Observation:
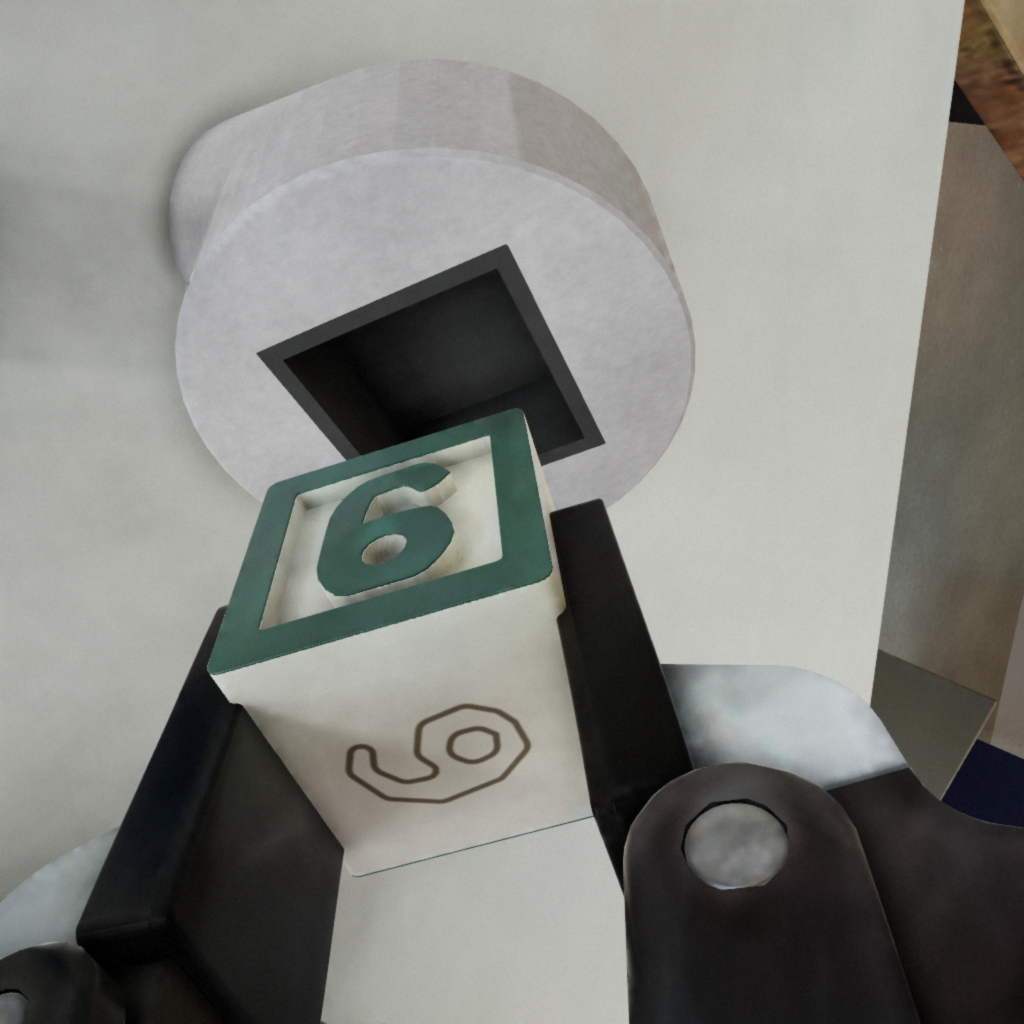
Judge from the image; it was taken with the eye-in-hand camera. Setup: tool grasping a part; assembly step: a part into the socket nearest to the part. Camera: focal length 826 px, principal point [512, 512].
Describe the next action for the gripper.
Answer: Tilt the part's rear end 15 degrees away from the viewer, pivoting on its leading end. Twist it 8 degrees anticlockwise, as seen from its rear end. Shift the part 4.5 mm away from the viewer. Then slide it straight in.
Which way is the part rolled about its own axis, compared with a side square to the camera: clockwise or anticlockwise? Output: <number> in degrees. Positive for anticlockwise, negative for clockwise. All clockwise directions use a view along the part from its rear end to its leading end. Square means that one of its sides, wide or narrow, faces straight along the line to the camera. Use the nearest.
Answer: 19
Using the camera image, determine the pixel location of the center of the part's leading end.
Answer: [438, 550]
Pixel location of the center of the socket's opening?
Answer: [442, 401]
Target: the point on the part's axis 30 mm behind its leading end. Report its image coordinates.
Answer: [439, 747]
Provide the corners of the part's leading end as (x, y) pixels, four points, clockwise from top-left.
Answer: [266, 483], [522, 405], [588, 608], [369, 669]
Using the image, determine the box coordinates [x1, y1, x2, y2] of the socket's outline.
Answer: [281, 268, 585, 503]
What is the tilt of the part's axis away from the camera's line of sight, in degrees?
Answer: 36 degrees
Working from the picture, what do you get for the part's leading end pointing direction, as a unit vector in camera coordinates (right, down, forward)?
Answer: [-0.08, -0.55, 0.83]
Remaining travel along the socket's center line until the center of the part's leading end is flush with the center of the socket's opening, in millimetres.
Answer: 32.3 mm
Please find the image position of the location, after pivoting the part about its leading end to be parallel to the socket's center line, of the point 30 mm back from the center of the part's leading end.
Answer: [438, 795]
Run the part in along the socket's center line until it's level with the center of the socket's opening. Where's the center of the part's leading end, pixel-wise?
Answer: [438, 377]
